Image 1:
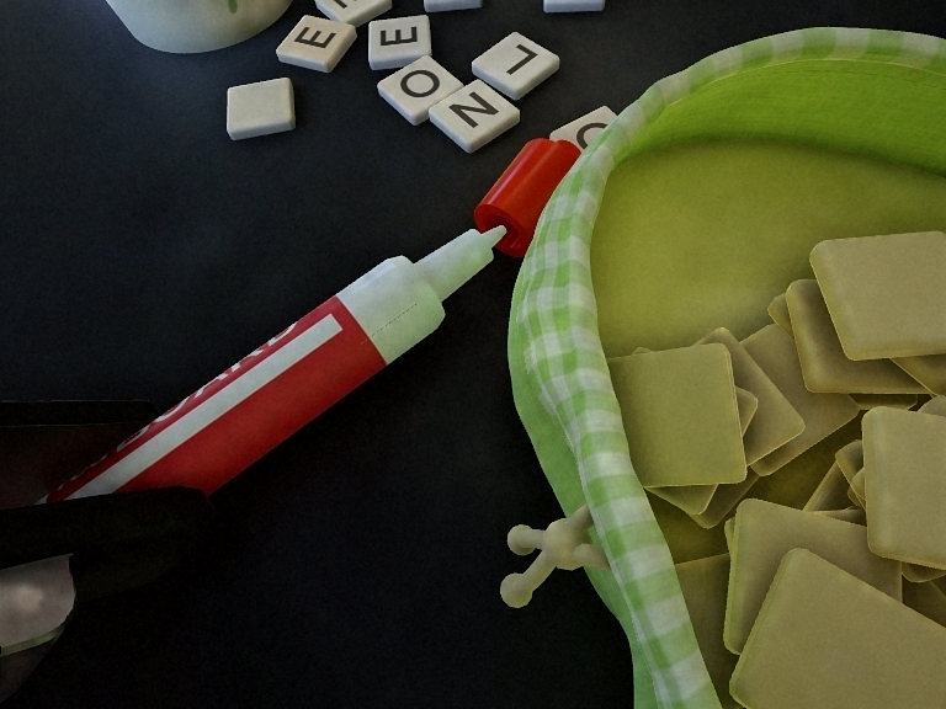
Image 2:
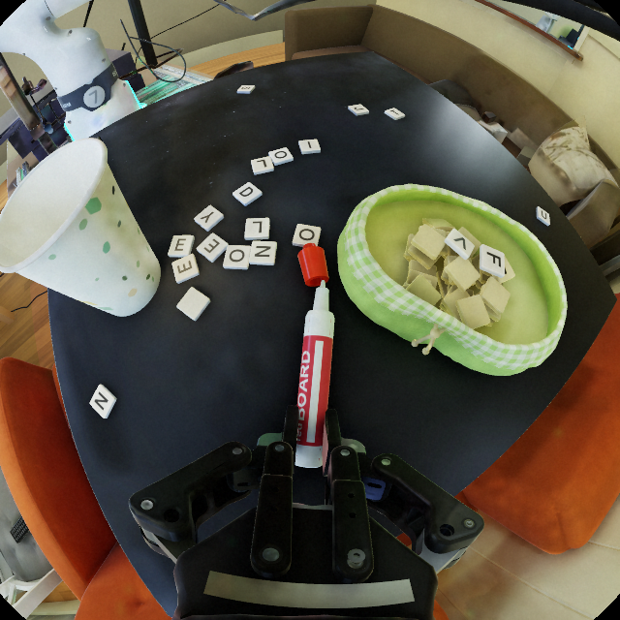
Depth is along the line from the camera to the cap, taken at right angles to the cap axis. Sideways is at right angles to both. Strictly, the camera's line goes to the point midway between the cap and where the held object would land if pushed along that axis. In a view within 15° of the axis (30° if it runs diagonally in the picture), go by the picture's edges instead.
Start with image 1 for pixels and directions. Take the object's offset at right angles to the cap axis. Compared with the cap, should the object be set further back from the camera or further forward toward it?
Further back
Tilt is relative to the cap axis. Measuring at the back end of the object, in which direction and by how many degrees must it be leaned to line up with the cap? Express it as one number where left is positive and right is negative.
-13.1°
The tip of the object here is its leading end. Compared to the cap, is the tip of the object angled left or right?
Right.
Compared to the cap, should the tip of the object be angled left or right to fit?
Left.
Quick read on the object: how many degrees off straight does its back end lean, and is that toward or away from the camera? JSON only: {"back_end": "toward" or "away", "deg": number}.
{"back_end": "away", "deg": 9.9}
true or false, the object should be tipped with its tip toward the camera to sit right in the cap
false
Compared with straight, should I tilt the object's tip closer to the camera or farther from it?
Farther from the camera.
